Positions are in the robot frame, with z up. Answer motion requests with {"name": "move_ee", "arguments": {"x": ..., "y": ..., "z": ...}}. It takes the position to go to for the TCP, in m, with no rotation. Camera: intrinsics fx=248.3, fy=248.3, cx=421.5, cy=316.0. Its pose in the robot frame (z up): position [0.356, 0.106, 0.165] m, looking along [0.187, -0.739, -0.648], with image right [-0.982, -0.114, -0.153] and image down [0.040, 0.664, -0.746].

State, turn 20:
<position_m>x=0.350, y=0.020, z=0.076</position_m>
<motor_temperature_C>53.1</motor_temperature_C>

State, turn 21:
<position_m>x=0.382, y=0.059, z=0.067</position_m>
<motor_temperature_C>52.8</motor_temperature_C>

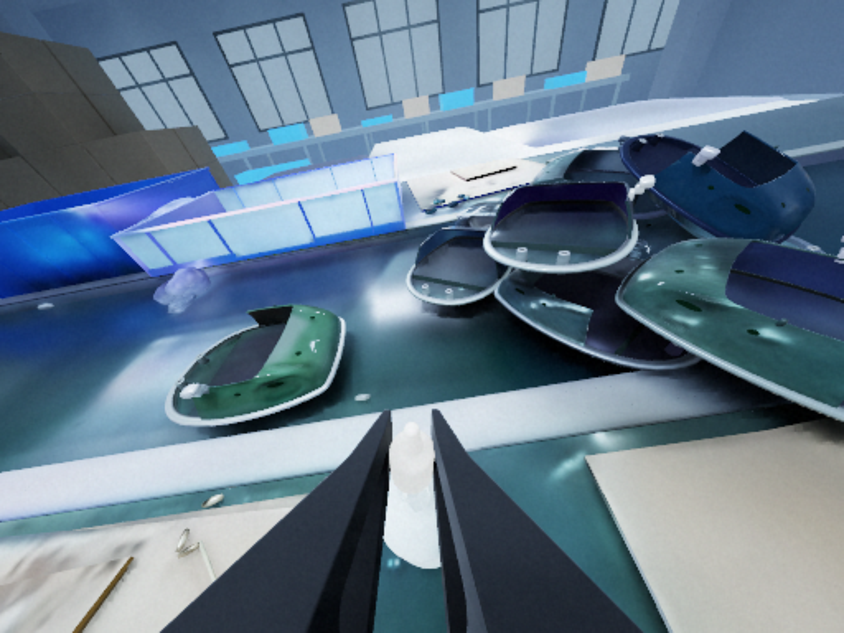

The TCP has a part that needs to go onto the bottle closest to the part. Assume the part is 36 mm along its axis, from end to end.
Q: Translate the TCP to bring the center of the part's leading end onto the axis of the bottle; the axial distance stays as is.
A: {"name": "move_ee", "arguments": {"x": 0.386, "y": 0.060, "z": 0.067}}
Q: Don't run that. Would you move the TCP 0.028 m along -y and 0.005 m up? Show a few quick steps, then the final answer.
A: Now at x=0.382, y=0.059, z=0.067
Move by x=0.000, y=-0.028, z=0.005
x: 0.382 + 0.000 = 0.382
y: 0.059 - 0.028 = 0.031
z: 0.067 + 0.005 = 0.072
So: {"name": "move_ee", "arguments": {"x": 0.382, "y": 0.031, "z": 0.072}}
